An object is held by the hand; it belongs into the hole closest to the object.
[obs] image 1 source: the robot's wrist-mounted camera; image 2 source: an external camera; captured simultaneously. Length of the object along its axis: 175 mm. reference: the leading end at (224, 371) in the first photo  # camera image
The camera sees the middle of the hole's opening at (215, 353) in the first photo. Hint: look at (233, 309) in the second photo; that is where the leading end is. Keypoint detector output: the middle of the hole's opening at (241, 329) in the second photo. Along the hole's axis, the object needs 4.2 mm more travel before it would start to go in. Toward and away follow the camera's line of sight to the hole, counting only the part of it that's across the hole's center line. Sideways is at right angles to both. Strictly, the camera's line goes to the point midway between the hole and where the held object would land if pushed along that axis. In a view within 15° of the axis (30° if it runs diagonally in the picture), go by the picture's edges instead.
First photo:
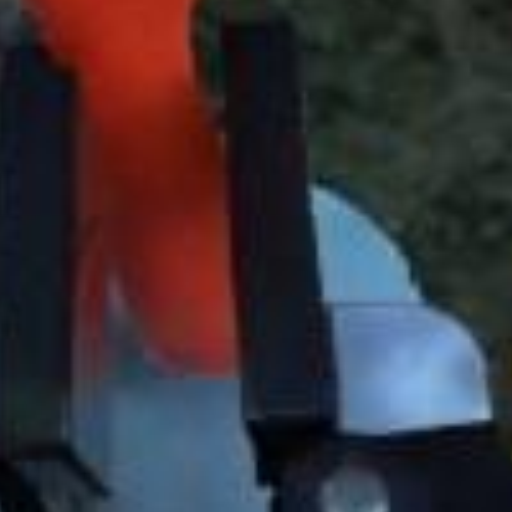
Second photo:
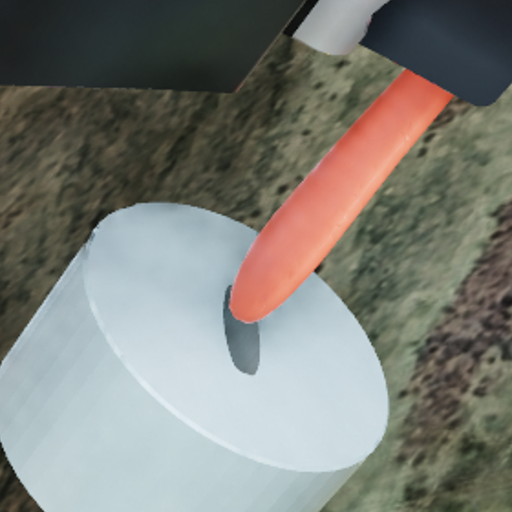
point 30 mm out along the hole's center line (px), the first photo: (188, 285)
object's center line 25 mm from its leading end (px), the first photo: (205, 309)
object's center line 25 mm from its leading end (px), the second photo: (315, 215)
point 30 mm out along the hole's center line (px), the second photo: (333, 212)
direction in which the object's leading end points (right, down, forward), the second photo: [-0.52, 0.62, 0.59]
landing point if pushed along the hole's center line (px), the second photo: (220, 325)
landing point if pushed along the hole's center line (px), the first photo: (227, 379)
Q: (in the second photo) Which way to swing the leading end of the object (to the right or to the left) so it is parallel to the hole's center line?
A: right
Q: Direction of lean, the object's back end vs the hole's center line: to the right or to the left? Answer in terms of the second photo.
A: right
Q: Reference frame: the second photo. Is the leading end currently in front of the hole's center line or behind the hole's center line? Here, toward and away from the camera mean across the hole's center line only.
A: in front
